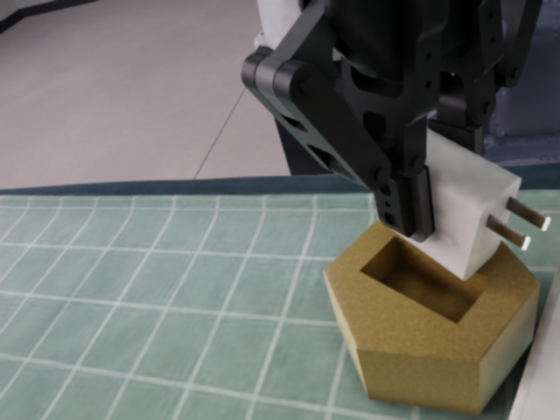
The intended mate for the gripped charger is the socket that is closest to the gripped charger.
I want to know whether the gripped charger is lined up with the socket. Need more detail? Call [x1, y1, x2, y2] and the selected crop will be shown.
[280, 80, 560, 360]
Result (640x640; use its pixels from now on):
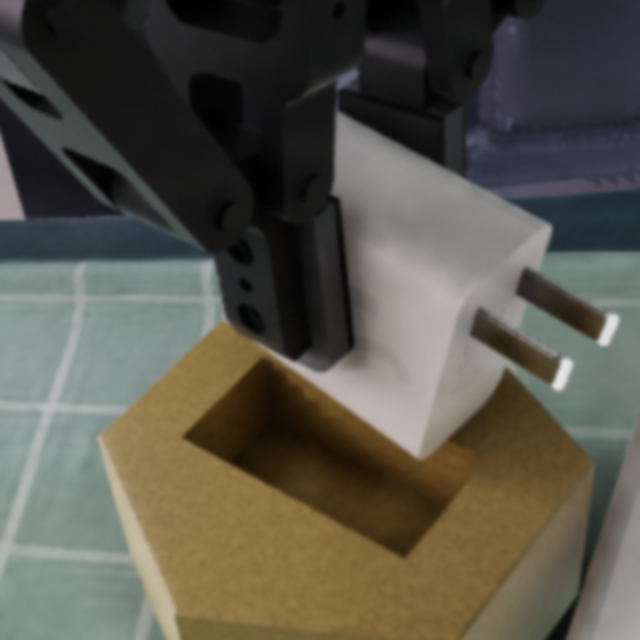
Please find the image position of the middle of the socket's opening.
[326, 447]
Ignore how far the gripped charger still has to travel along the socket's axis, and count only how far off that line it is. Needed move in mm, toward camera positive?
17.5 mm
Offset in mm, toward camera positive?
-17.5 mm
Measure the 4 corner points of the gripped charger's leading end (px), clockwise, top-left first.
[227, 325], [295, 271], [490, 398], [420, 464]
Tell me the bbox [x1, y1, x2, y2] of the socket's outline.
[180, 356, 487, 558]
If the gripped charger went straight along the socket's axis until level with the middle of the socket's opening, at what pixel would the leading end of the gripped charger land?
[354, 382]
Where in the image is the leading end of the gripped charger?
[353, 360]
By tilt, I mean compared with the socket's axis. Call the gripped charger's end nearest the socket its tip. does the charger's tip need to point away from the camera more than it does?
no
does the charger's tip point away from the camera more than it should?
yes
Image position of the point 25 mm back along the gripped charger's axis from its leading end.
[367, 279]
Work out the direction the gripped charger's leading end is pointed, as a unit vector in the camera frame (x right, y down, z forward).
[0.12, 0.66, 0.74]
